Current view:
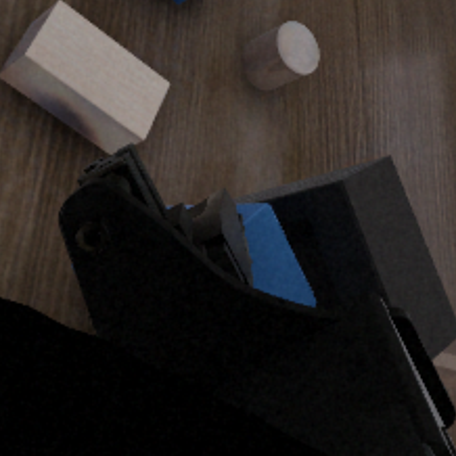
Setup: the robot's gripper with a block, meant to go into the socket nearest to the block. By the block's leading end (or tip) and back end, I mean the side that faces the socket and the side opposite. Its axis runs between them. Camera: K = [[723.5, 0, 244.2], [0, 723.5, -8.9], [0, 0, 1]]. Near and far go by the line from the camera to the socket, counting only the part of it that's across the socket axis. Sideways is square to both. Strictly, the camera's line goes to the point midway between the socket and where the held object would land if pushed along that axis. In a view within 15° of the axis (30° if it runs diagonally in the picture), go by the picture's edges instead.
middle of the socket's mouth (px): (256, 287)
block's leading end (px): (223, 249)
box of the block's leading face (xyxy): [145, 200, 320, 303]
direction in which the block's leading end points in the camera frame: [0.67, -0.36, 0.65]
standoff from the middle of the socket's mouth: 11.9 mm
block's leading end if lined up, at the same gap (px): (227, 304)
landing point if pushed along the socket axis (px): (252, 233)
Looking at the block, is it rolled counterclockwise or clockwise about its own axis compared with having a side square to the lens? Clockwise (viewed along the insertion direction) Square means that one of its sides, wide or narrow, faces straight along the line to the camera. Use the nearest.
clockwise
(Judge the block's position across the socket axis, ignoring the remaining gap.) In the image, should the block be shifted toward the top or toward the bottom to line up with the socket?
Toward the bottom
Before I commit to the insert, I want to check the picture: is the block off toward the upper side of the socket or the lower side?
It's off toward the upper side in the picture.
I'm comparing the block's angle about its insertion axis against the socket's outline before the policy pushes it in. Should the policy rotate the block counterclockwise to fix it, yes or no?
Yes.
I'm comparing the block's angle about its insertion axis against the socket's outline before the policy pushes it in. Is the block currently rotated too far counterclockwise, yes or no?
No.
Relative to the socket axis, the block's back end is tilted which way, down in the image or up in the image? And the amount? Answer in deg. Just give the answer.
down, 11 deg
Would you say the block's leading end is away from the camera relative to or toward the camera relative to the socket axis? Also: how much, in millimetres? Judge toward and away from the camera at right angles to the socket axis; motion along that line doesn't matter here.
toward, 9.9 mm
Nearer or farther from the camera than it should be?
nearer
